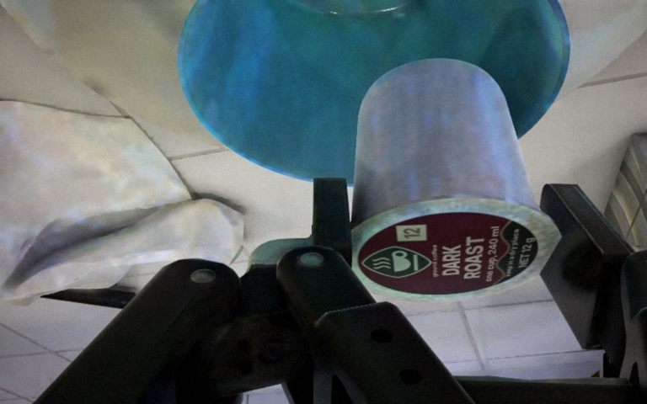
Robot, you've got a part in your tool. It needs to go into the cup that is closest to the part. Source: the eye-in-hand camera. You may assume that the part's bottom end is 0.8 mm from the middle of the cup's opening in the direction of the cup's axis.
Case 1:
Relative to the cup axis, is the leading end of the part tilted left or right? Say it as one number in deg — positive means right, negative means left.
-1

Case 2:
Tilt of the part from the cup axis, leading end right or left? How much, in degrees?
left, 1°

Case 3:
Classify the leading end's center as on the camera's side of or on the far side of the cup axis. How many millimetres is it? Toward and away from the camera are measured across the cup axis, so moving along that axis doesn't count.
far side, 7 mm

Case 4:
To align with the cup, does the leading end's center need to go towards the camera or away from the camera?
towards
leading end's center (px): (429, 101)
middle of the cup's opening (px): (370, 85)
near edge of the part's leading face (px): (429, 54)
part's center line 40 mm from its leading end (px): (443, 234)
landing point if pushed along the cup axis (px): (429, 99)
